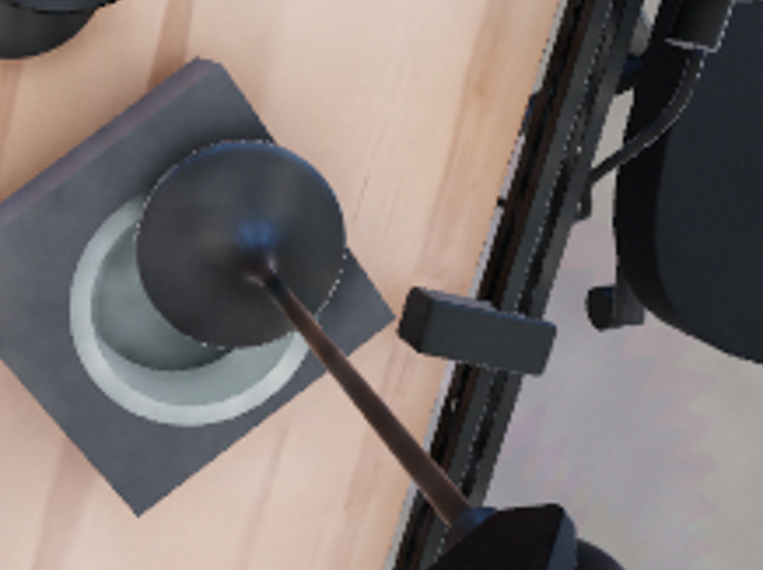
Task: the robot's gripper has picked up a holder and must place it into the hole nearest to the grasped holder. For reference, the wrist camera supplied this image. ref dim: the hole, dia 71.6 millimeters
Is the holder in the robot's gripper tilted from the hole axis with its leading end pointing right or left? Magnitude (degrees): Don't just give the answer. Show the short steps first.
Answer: Leading end at (240, 245)
50 mm back along its center line: (276, 289)
If it were straight, that would be at (283, 284)
The difference has a component of 6.8 px left
At about 3.44 px/mm, that's 6.8 / 3.44 = 2.0 mm
Its rear end leans asin(2.0 / 50) = 2° that way, so its leading end points right
So: Right, 2°
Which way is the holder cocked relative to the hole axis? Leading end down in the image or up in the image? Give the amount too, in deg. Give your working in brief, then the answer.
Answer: Leading end at (240, 245)
50 mm back along its center line: (276, 289)
If it were straight, that would be at (283, 284)
The difference has a component of 4.1 px down in the image
At about 3.43 px/mm, that's 4.1 / 3.43 = 1.2 mm
Its rear end leans asin(1.2 / 50) = 1° that way, so its leading end points up in the image
So: Up, 1°
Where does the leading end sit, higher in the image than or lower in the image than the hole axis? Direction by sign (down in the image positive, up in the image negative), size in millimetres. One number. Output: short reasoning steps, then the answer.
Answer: Leading end at (240, 245), hole at (198, 305)
Gap along the axis ≈ 4.5 mm
Pushed straight in, it lands at (237, 242)
Its miss has a component of 60.7 px up in the image
Scale that way ≈ 2.92 px/mm
Offset = 60.7 / 2.92 = 20.8 mm
So: -20.8
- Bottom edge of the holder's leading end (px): (240, 345)
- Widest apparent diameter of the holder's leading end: 212 px
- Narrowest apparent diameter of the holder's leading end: 200 px
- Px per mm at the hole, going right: 3.0
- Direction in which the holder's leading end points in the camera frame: [-0.19, -0.25, 0.95]
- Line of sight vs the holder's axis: 19°
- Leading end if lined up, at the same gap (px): (201, 308)
